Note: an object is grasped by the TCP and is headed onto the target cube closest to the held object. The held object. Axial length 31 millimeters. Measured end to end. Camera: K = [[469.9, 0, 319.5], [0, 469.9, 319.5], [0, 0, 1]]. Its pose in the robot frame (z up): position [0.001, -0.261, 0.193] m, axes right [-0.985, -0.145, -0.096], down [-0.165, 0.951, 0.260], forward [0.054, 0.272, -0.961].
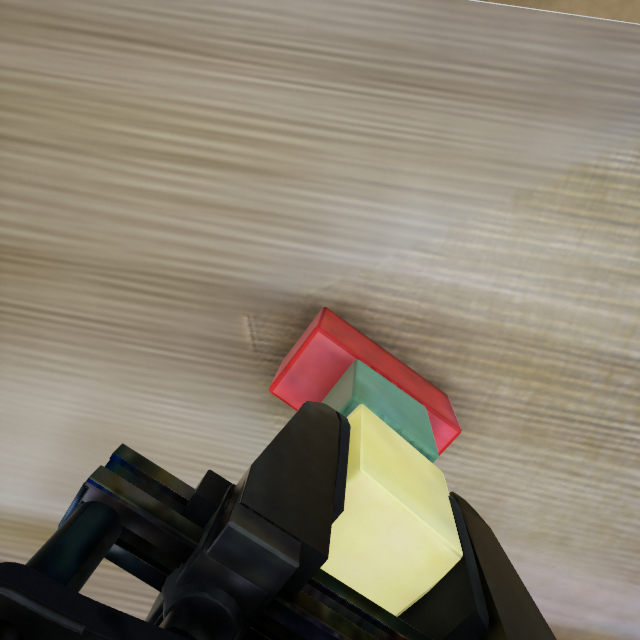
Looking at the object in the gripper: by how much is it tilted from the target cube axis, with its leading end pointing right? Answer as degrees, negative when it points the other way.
0

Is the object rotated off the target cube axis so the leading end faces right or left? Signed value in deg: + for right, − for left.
0

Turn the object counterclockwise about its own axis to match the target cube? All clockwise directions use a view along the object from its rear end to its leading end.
yes

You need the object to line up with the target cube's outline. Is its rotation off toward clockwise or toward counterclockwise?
It's off toward clockwise.

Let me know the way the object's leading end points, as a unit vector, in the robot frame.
[0.00, 0.01, -1.00]

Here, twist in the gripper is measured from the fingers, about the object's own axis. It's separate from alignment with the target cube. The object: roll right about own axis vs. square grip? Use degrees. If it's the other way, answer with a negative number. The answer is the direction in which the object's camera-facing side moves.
+7

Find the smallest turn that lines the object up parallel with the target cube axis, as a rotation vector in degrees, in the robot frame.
[-1, 0, 0]

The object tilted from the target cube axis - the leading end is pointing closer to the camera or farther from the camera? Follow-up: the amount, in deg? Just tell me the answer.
0 degrees

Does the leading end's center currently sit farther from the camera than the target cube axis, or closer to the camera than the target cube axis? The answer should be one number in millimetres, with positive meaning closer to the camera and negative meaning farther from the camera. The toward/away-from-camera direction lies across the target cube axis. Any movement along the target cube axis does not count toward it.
+1

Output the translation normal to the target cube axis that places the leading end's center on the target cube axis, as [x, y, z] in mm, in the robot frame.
[-0.1, 0.7, 0.0]

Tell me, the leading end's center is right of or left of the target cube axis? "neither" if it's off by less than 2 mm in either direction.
neither

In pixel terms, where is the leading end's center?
(365, 472)

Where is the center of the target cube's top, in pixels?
(365, 464)

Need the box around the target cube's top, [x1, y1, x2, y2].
[291, 395, 441, 528]

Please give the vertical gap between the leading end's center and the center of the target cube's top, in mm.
5 mm

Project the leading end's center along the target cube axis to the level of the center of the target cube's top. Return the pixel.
(365, 462)

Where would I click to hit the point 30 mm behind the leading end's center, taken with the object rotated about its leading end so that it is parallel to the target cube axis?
(364, 558)

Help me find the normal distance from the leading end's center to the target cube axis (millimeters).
1 mm
